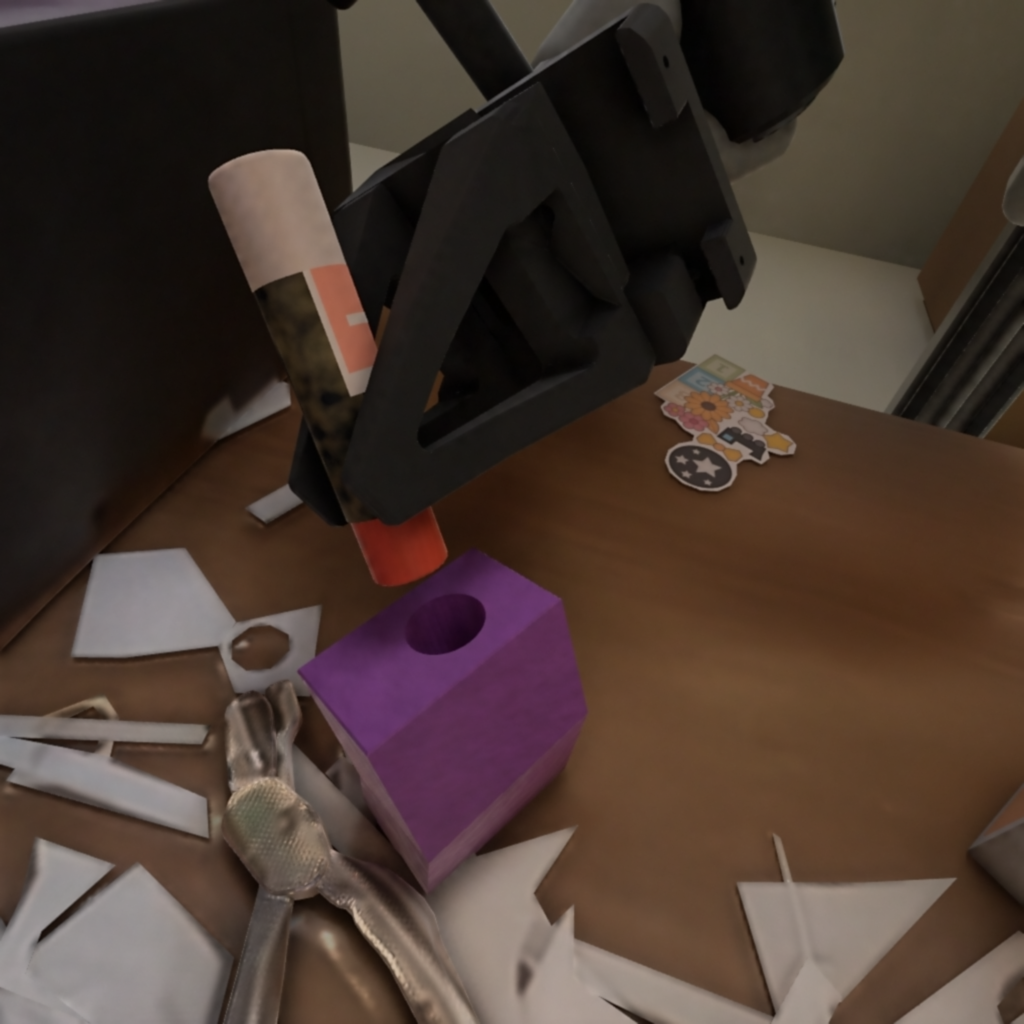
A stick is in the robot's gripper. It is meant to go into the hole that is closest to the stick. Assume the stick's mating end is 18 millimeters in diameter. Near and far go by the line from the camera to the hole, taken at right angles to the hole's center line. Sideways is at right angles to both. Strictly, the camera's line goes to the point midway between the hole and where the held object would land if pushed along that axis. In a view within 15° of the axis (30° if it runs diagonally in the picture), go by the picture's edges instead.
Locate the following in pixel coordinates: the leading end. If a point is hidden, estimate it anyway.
[412, 569]
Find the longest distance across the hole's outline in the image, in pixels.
85 px
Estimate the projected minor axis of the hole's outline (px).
55 px
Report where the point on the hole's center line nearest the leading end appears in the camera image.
[427, 576]
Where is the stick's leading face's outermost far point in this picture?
[408, 558]
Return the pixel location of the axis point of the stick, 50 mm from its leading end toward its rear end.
[324, 342]
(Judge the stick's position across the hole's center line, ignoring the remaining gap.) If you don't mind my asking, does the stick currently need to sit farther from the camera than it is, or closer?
closer
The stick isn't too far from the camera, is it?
Yes, it is.
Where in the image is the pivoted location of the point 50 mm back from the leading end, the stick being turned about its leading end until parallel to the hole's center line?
[325, 352]
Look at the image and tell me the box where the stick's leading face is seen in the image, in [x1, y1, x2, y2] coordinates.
[375, 551, 448, 588]
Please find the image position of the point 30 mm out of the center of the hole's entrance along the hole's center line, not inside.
[404, 516]
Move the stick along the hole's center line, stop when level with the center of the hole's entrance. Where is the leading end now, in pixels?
[430, 614]
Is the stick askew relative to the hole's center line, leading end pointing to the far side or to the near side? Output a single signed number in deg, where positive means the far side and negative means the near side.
-18
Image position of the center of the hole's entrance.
[445, 622]
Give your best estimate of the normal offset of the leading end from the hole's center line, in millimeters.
5.2 mm
